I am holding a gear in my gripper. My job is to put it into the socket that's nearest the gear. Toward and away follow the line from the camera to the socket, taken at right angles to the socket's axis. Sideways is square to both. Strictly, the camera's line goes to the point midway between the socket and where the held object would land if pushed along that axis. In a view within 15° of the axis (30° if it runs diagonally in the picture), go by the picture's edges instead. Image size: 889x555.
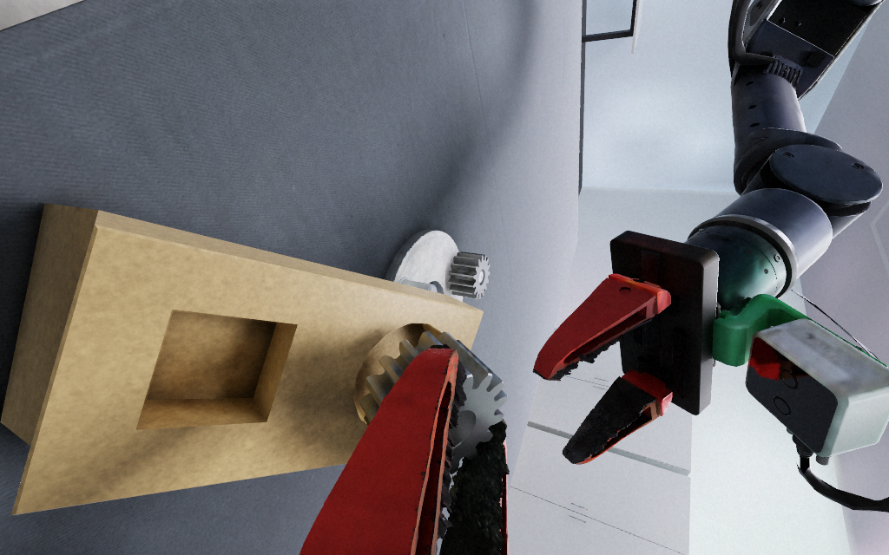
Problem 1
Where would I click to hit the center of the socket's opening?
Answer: (406, 377)
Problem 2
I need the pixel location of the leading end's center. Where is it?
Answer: (415, 381)
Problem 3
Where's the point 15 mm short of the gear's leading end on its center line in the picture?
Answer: (438, 409)
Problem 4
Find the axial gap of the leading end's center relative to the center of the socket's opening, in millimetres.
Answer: 9.3
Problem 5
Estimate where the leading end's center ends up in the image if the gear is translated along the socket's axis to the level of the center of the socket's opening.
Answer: (401, 370)
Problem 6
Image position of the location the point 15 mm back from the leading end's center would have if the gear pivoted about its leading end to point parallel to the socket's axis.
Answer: (442, 402)
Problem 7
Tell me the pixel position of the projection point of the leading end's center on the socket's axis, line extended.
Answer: (420, 388)
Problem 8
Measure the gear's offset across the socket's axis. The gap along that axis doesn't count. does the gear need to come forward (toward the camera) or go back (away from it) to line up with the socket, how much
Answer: back, 4.1 mm
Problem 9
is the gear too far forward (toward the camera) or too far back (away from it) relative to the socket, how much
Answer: too far forward, 4.1 mm
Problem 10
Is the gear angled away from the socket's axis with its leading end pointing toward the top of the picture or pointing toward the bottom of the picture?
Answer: up
